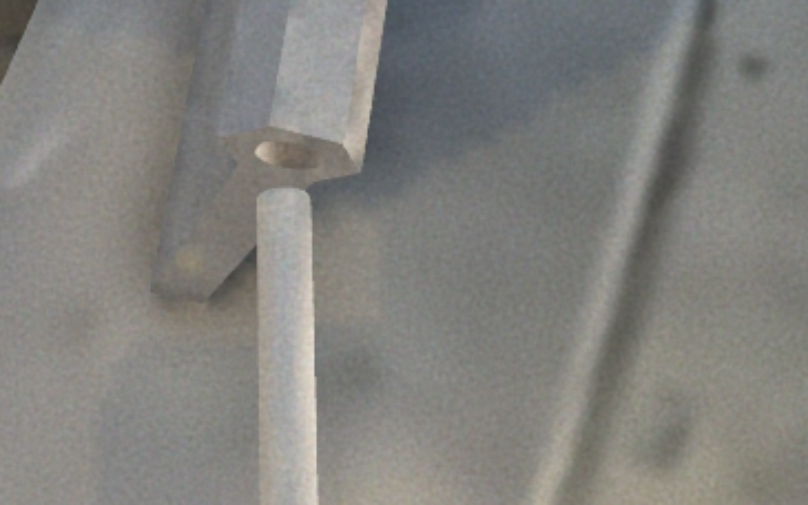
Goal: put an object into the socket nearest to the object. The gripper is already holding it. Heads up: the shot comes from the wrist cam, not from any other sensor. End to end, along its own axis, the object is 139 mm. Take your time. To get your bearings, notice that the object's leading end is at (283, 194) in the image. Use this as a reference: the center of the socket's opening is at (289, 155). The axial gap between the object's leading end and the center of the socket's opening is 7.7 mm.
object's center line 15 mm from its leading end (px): (287, 373)
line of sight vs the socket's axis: 69 degrees
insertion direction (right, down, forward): [0.13, -0.94, 0.33]
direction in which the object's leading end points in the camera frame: [-0.04, -0.94, 0.34]
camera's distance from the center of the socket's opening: 13.9 cm
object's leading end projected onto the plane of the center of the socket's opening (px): (297, 108)
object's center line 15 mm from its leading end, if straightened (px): (253, 372)
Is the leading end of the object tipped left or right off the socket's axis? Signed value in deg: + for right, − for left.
-10
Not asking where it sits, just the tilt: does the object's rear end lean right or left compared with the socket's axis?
right
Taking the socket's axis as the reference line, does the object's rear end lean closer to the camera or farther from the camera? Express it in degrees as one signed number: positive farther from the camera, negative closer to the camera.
-2
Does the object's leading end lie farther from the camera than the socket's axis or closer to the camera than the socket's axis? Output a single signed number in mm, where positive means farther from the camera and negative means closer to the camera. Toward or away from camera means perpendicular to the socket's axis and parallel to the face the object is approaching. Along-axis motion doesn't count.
-11.2
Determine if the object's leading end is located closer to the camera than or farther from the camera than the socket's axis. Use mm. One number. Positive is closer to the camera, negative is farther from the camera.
+11.2
